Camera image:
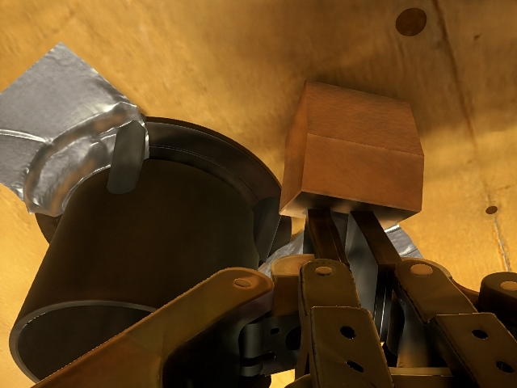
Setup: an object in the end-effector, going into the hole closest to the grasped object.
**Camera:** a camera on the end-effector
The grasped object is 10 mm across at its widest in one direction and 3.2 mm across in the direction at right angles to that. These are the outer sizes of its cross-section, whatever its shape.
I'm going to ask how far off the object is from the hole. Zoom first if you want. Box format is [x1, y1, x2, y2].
[280, 150, 400, 270]
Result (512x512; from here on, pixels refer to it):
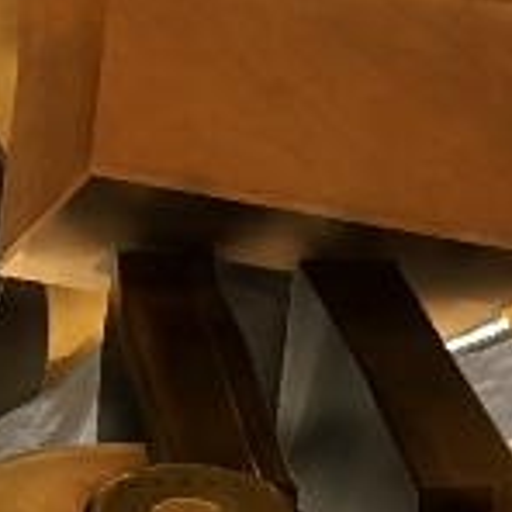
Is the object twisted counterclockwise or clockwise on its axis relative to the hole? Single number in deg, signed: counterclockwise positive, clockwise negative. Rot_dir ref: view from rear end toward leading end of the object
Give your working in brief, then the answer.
Across its leading end, its midline runs from [176, 280] to [273, 288]
Matched to the hole, that would run from [174, 281] to [275, 287]
So it's rolled about 5° clockwise
Answer: -5
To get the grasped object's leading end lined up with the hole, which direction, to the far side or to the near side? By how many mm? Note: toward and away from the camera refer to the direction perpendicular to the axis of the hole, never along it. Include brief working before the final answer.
Leading end at [225, 284], hole at [219, 277]
Gap along the axis ≈ 0.5 mm
Pushed straight in, it lands at [226, 277]
Its miss has a component of 0.1 px to the near side
Scale that way ≈ 3.43 px/mm
Offset = 0.1 / 3.43 = 0.0 mm
Answer: 0.0 mm
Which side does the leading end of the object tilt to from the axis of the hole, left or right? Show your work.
Leading end at [225, 284]
10 mm back along its center line: [228, 416]
If it were straight, that would be at [212, 415]
The difference has a component of 15.6 px right
At about 13.76 px/mm, that's 15.6 / 13.76 = 1.1 mm
Its rear end leans asin(1.1 / 10) = 6° that way, so its leading end points left
Answer: left
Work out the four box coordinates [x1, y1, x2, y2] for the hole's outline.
[101, 244, 342, 307]
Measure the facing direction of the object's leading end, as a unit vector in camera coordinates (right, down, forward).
[0.02, -0.96, 0.28]
